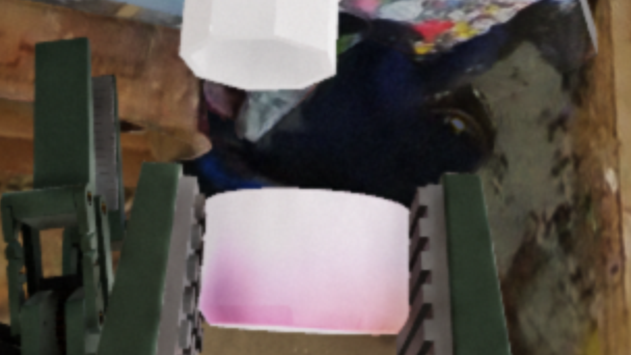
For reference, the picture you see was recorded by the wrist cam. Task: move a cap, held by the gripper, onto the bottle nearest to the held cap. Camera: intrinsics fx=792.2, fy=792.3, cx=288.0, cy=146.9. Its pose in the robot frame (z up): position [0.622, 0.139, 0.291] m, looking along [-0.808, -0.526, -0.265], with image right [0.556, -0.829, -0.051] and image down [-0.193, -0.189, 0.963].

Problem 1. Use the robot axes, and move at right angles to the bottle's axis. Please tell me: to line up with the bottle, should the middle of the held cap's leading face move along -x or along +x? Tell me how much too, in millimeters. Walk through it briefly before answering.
Move right ≈ -7.9 mm, along [0.54, -0.84, 0.00]
Move farther from the camera ≈ 0.6 mm, along [-0.84, -0.54, 0.00]
x: -7.9 × 0.54 + 0.6 × -0.84 = -4.8 mm
=> -x, 4.8 mm

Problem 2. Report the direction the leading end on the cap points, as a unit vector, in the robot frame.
[0.00, 0.01, -1.00]

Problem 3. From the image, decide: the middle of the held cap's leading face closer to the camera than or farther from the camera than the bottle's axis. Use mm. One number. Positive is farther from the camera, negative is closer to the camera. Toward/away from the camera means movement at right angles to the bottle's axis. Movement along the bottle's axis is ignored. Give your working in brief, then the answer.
Leading end at x=307, y=209, bottle at x=258, y=64
Gap along the axis ≈ 20.7 mm
Pushed straight on, it lands at x=313, y=66
Its miss has a component of 1.4 px closer to the camera
Scale that way ≈ 2.55 px/mm
Offset = 1.4 / 2.55 = 0.5 mm
=> -0.5

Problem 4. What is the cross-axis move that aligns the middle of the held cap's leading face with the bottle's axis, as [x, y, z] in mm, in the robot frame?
[-4.7, 6.4, 0.0]
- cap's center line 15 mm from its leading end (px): x=302, y=322
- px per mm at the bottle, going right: 7.0
